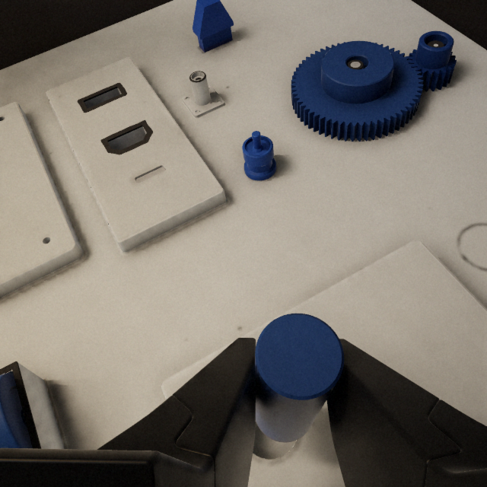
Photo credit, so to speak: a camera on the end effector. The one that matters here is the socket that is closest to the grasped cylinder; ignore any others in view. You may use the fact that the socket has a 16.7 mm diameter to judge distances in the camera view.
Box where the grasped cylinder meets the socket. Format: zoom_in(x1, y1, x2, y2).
zoom_in(200, 267, 420, 487)
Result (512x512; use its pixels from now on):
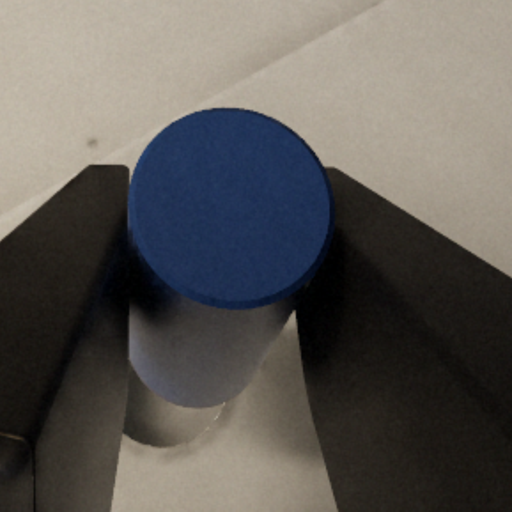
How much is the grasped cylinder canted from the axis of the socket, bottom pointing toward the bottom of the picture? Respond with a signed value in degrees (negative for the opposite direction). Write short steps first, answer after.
Bottom at (194, 334)
30 mm back along its center line: (213, 266)
If it were straight, that would be at (180, 250)
The difference has a component of 15.9 px toward the bottom of the picture
At about 10.7 px/mm, that's 15.9 / 10.7 = 1.5 mm
Its top leans asin(1.5 / 30) = 3° that way, so its bottom points toward the top of the picture
=> -3
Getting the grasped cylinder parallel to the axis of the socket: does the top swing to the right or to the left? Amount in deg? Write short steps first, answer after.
Bottom at (194, 334)
30 mm back along its center line: (213, 266)
If it were straight, that would be at (180, 250)
The difference has a component of 32.6 px to the right
At about 10.83 px/mm, that's 32.6 / 10.83 = 3.0 mm
Its top leans asin(3.0 / 30) = 6° that way, so its bottom points to the left
=> 6° left
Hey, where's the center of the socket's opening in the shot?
(162, 376)
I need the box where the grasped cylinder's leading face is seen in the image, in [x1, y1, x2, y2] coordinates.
[125, 264, 264, 408]
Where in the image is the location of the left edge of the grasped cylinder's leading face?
(124, 335)
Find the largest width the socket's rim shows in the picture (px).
135
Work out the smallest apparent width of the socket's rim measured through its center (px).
128
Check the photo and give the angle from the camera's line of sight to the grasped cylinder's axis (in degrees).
12
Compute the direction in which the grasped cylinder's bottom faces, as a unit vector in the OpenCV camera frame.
[0.01, 0.51, 0.86]
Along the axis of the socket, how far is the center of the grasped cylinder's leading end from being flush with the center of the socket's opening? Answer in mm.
Hard to tell from nearly end-on: probably 16 to 33 mm. A look from the side would settle it.
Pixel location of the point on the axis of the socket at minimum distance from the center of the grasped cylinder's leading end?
(150, 337)
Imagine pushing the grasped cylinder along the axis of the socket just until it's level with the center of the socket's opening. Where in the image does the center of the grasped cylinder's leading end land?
(201, 373)
